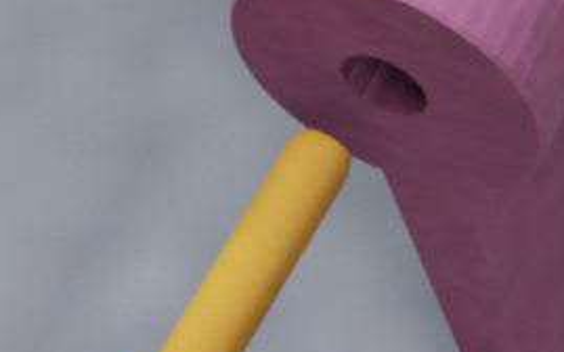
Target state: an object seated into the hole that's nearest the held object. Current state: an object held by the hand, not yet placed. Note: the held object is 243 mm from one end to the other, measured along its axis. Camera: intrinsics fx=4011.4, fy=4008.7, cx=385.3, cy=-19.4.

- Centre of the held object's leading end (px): [327, 144]
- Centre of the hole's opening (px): [384, 85]
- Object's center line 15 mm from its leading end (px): [246, 278]
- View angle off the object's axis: 72.5°
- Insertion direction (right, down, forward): [0.42, -0.76, 0.49]
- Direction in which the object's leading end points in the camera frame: [0.49, -0.80, 0.34]
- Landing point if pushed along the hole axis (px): [365, 74]
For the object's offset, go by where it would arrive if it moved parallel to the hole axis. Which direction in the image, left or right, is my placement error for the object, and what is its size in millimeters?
Left, 2.0 mm
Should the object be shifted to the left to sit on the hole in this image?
No
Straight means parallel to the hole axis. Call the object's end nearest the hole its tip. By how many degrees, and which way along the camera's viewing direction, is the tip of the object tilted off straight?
9.5° toward the camera
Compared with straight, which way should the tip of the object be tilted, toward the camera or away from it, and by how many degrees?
Away from the camera, 9.5°
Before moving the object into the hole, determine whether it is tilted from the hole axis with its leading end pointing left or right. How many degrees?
2.3° right
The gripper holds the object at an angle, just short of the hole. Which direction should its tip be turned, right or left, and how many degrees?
Left, 2.3 degrees
